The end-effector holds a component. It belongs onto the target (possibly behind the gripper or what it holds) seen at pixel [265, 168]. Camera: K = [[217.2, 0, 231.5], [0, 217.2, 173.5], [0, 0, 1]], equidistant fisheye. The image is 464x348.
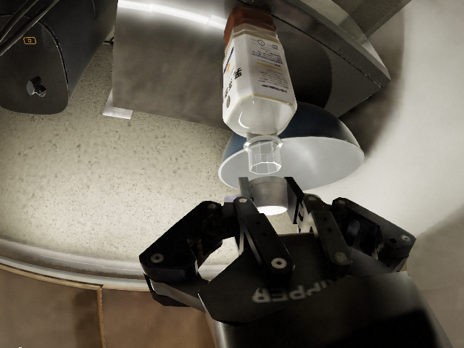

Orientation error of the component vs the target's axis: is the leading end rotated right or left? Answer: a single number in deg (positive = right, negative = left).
0
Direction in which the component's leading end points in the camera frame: [-0.01, -0.91, 0.42]
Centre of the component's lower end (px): [266, 184]
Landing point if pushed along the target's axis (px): [265, 168]
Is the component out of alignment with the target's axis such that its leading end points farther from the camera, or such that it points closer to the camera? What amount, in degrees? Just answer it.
4° farther
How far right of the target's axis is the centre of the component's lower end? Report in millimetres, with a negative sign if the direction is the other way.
0.1
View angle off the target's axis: 68°
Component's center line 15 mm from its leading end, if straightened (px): [267, 202]
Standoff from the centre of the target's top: 13.0 mm
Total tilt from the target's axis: 4°
